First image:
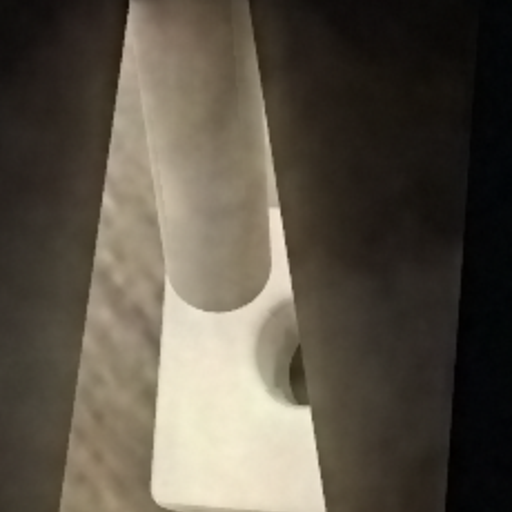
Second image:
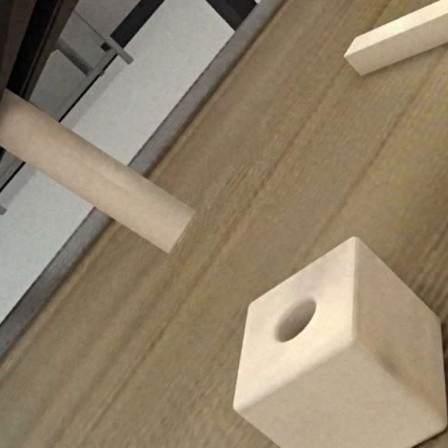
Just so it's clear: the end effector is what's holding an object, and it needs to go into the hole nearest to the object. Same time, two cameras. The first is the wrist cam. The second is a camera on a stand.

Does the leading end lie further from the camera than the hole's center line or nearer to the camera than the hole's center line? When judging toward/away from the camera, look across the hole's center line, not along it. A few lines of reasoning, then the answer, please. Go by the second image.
The second image: leading end at x=184, y=233, hole at x=293, y=318
The first image: leading end at x=218, y=265, hole at x=300, y=350
Let g be the gap along the axis, d the offset away from the second image's camera, and s the offset downward in the second image
s ≈ 1.8 mm
In the second image it looks 24.2 mm out along the axis: 0.89 g + 0.46 d = 24.2
In the first image it looks -1.5 mm across the axis (down is positive): -0.91 d - 0.41 s = -1.5
Solving: g = 26.8 mm, d = 0.8 mm
=> further
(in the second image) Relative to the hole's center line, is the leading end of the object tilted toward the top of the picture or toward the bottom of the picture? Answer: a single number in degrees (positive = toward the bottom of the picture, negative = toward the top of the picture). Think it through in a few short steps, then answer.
Leading end at x=184, y=233
30 mm back along its center line: x=37, y=139
If it were straight, that would be at x=52, y=116
The difference has a component of 28.2 px toward the bottom of the picture
At about 6.03 px/mm, that's 28.2 / 6.03 = 4.7 mm
Its rear end leans asin(4.7 / 30) = 9° that way, so its leading end points toward the top of the picture
=> -9
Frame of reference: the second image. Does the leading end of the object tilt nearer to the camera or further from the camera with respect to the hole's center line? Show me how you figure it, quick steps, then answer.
If it were straight, the object would be seen about 71° from end-on
It's seen about 92° from end-on
Its rear end leans 92 - 71 = 21° further from the camera, so its leading end points nearer to the camera
=> nearer
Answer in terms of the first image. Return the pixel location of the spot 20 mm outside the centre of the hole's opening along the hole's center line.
x=243, y=307
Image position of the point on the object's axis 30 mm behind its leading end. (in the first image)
x=195, y=27
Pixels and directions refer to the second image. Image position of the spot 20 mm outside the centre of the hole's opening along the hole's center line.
x=219, y=251
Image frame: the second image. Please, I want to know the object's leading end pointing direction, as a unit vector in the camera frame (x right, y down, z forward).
[0.83, 0.55, 0.09]
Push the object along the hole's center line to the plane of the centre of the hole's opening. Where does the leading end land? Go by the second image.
x=285, y=323
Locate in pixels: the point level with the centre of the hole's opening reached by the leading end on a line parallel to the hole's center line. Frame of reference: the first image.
x=298, y=329
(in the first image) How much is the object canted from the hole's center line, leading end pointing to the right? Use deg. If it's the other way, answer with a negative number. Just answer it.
-14
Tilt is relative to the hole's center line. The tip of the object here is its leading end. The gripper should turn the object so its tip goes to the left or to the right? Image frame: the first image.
So the tip goes to the right.
